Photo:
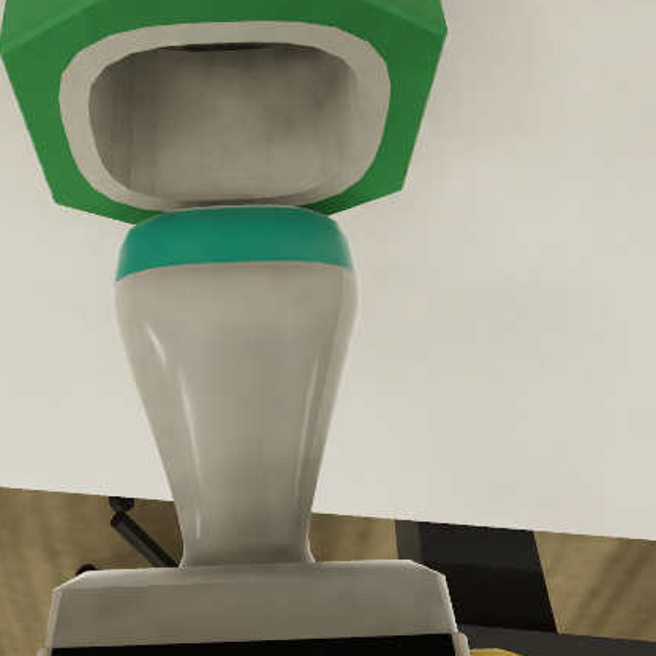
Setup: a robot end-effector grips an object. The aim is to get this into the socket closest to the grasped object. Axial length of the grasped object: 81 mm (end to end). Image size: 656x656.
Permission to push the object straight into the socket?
Not yet. Tilt the object's tail end 8° nearer to the camera, pivoting on its leading end. Move the object 12.4 mm nearer to the camera. Then push it straight in.
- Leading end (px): [232, 232]
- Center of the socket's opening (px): [225, 131]
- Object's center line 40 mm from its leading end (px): [248, 596]
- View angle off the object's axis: 64°
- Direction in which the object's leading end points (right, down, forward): [-0.03, -0.93, 0.38]
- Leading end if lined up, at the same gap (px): [227, 167]
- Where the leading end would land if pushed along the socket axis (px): [231, 198]
